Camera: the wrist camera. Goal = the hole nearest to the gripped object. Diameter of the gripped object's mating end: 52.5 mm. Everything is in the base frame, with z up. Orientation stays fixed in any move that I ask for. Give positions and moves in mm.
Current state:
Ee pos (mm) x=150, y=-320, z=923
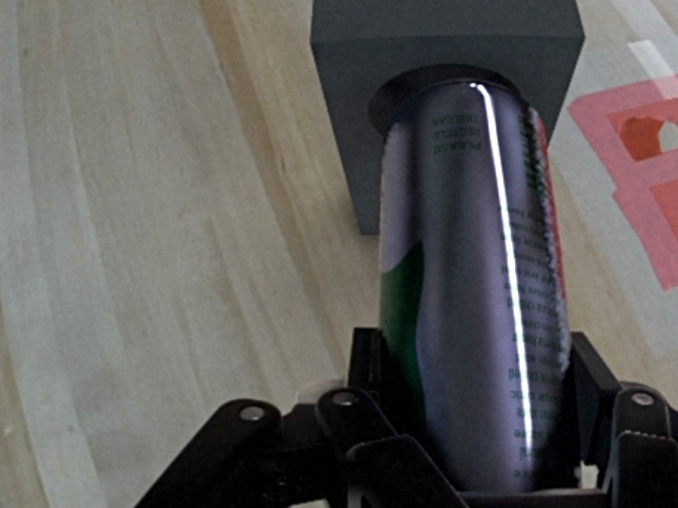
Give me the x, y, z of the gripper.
x=150, y=-320, z=923
